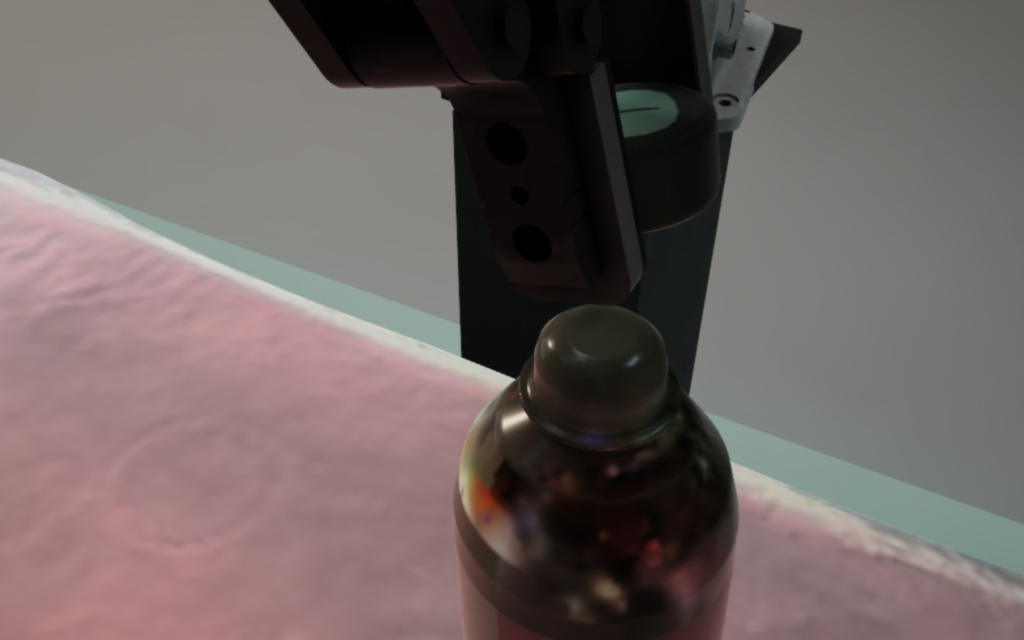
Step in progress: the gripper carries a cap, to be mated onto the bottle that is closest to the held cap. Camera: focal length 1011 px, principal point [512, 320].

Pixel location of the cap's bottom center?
[631, 196]
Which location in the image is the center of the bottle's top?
[602, 333]
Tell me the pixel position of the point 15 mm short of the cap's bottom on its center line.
[625, 113]
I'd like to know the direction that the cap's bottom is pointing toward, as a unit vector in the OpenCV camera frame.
[0.13, 0.82, 0.56]
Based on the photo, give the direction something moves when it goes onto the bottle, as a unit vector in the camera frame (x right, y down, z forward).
[-0.01, 0.76, 0.65]
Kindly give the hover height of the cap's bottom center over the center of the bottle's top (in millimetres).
32.8 mm
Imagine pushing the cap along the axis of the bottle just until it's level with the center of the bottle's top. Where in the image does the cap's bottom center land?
[616, 342]
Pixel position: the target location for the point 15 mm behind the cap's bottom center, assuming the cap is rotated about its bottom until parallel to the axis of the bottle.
[638, 117]
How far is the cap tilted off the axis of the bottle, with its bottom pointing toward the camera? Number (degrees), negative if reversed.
5
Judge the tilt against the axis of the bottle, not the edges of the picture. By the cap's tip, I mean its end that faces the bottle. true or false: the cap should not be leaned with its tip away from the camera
false
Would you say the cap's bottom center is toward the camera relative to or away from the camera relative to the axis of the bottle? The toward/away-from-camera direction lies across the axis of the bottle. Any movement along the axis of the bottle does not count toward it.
toward
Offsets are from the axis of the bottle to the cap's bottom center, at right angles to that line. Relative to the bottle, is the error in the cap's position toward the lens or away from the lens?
Toward the lens
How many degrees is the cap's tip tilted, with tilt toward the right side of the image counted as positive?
8°
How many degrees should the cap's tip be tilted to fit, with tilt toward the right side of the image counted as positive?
-8°
